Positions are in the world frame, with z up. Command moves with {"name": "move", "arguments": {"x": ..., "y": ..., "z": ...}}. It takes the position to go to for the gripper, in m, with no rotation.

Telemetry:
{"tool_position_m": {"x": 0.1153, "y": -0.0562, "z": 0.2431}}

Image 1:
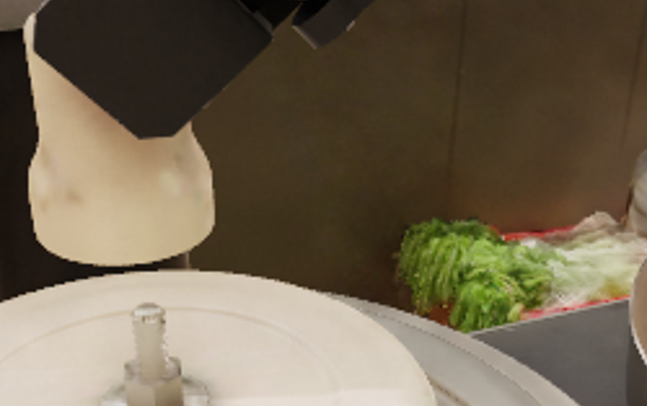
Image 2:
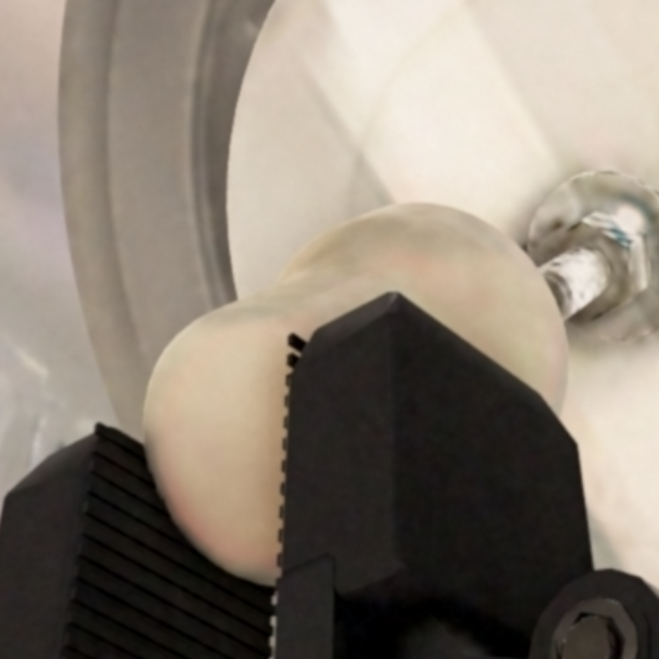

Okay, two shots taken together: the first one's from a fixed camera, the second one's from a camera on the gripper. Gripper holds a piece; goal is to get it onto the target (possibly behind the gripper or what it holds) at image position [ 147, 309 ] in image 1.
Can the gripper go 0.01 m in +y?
{"name": "move", "arguments": {"x": 0.1153, "y": -0.0462, "z": 0.2431}}
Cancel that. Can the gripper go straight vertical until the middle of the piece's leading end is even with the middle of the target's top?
{"name": "move", "arguments": {"x": 0.1153, "y": -0.0562, "z": 0.2289}}
